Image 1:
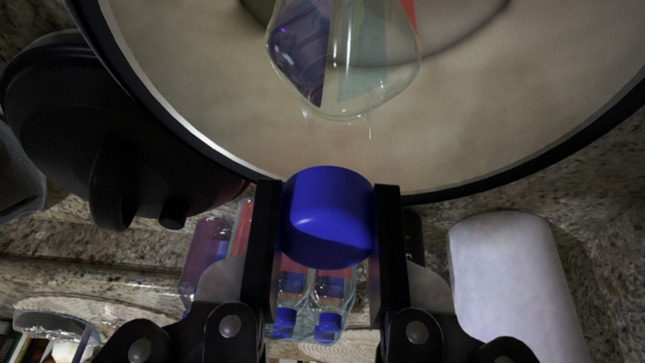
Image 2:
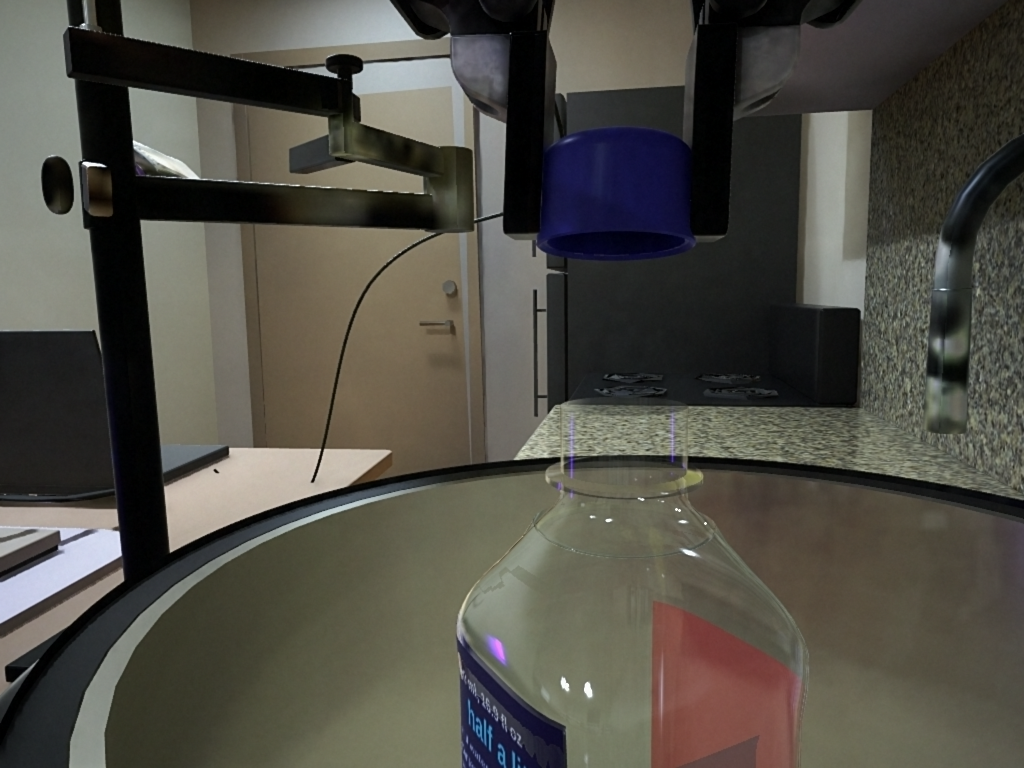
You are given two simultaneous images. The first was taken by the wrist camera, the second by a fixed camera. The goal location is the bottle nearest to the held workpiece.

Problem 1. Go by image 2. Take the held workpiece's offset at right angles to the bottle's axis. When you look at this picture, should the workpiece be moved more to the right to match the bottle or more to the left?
right

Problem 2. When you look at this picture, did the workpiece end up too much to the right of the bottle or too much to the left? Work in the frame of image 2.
left

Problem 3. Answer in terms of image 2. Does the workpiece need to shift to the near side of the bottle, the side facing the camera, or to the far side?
near

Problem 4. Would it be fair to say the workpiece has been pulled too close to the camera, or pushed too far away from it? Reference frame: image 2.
pushed

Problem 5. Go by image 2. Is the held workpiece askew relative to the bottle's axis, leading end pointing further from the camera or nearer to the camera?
Nearer
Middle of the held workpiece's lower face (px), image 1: (328, 198)
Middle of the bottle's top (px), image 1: (338, 132)
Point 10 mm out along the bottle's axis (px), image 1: (336, 152)
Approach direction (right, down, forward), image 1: [0.07, -0.81, 0.58]
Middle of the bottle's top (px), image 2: (623, 405)
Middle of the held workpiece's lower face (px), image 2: (615, 247)
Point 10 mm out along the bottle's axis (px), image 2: (623, 356)
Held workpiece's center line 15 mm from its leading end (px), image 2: (616, 172)
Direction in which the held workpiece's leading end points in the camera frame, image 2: [-0.02, 1.00, -0.01]
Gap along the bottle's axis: 32 mm
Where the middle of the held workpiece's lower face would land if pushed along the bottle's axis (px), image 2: (614, 404)
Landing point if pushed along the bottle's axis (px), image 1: (333, 129)

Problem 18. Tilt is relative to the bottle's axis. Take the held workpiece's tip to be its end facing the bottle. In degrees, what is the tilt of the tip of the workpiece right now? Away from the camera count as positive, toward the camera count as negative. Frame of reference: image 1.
+8°

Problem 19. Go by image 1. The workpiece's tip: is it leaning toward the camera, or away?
away
